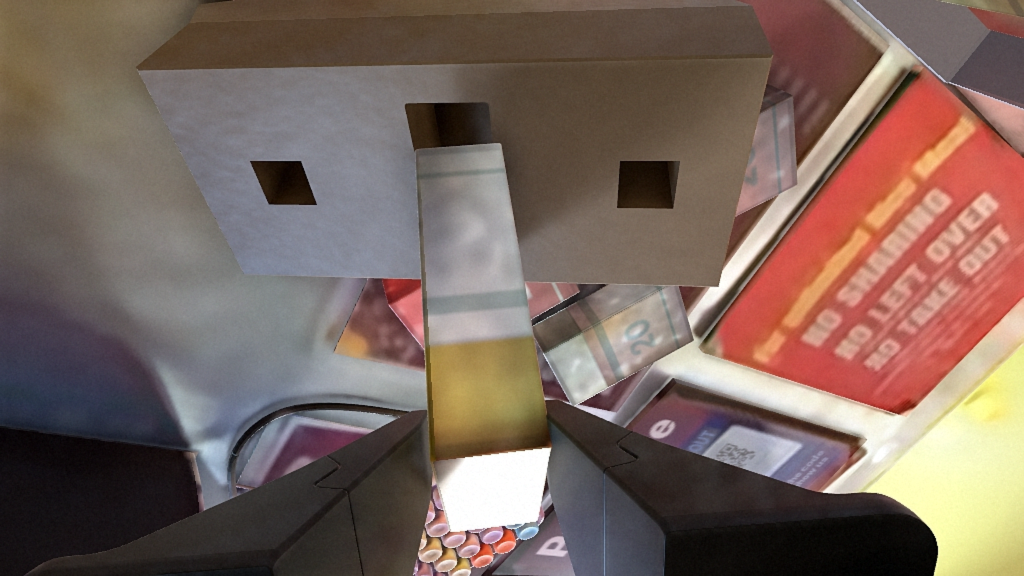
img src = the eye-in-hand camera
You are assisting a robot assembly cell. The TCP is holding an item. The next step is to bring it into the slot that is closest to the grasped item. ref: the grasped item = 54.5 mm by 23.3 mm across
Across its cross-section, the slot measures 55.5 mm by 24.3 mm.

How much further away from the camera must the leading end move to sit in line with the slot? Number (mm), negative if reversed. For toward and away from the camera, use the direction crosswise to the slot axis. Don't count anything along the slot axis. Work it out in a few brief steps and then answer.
Leading end at [463, 214], slot at [458, 184]
Gap along the axis ≈ 11.2 mm
Pushed straight in, it lands at [468, 192]
Its miss has a component of 4.6 px further from the camera
Scale that way ≈ 2.55 px/mm
Offset = 4.6 / 2.55 = 1.8 mm
Answer: -1.8
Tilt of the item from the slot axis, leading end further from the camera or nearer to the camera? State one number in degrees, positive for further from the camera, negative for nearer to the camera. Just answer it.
-6
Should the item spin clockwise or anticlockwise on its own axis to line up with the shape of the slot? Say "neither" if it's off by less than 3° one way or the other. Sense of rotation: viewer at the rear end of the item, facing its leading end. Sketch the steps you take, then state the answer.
Across its leading end, its midline runs from [424, 217] to [501, 211]
Matched to the slot, that would run from [425, 219] to [501, 208]
So it's rolled about 5° clockwise
Answer: anticlockwise
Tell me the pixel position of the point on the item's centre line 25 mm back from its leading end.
[470, 280]
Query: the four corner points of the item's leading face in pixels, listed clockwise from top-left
[414, 148], [501, 142], [501, 265], [432, 271]
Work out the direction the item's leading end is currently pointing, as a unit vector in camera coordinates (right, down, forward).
[-0.12, -0.81, 0.57]
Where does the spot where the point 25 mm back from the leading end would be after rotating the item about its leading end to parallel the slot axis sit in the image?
[448, 270]
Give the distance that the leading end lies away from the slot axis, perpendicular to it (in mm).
4.1 mm
